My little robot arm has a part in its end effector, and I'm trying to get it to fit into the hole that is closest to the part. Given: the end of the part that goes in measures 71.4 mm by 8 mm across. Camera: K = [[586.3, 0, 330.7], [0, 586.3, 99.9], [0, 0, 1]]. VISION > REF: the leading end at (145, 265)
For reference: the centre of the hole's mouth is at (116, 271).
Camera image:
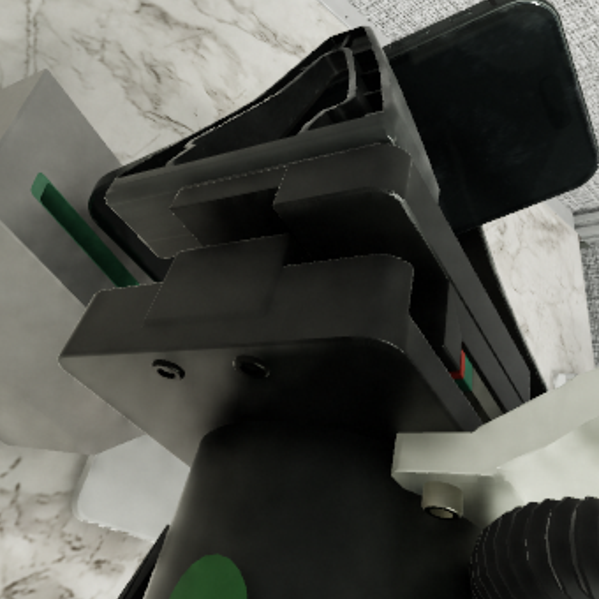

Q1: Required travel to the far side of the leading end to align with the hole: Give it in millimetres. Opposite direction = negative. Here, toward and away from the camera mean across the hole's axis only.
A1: -10.4
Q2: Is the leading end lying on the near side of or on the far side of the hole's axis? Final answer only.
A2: far side
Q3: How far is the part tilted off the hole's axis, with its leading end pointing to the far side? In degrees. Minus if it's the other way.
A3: 6.7
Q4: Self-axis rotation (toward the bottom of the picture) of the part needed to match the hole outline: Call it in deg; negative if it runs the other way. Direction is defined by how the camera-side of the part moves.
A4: -0.6
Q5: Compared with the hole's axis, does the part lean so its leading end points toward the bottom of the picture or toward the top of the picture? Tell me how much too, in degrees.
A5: up, 0.4 deg
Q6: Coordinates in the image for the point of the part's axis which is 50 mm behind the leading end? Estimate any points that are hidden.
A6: (278, 208)
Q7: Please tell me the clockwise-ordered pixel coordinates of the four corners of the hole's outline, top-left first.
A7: (48, 180), (176, 327), (174, 349), (39, 200)
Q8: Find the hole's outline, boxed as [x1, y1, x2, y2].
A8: [39, 180, 176, 349]
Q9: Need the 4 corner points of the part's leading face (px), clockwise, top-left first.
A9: (90, 197), (196, 306), (194, 324), (83, 214)
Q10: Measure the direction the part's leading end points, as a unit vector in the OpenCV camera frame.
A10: [-0.90, 0.41, 0.18]
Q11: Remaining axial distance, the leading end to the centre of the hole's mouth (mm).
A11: 4.6 mm
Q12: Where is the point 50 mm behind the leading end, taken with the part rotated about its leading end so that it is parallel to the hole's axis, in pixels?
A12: (282, 205)
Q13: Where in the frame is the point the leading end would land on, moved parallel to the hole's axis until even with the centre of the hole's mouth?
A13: (133, 270)
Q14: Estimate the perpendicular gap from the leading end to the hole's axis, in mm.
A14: 10.5 mm
